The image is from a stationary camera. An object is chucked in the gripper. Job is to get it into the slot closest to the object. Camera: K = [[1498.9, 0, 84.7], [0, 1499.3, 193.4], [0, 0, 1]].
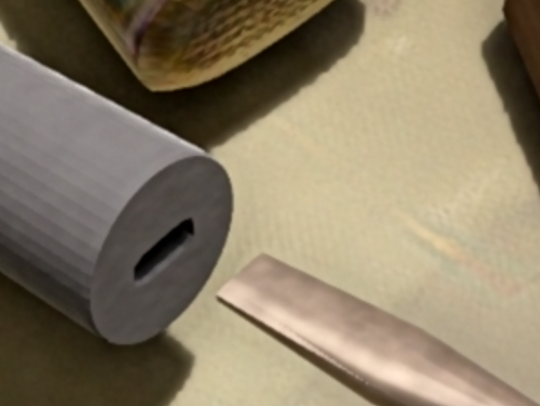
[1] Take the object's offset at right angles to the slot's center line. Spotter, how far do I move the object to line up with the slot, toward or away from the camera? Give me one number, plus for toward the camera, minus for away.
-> -1 mm

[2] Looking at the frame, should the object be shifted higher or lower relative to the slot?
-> Lower

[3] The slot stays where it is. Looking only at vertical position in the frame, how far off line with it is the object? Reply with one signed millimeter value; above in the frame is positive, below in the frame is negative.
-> +2 mm

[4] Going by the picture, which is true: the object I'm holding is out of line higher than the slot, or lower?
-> higher
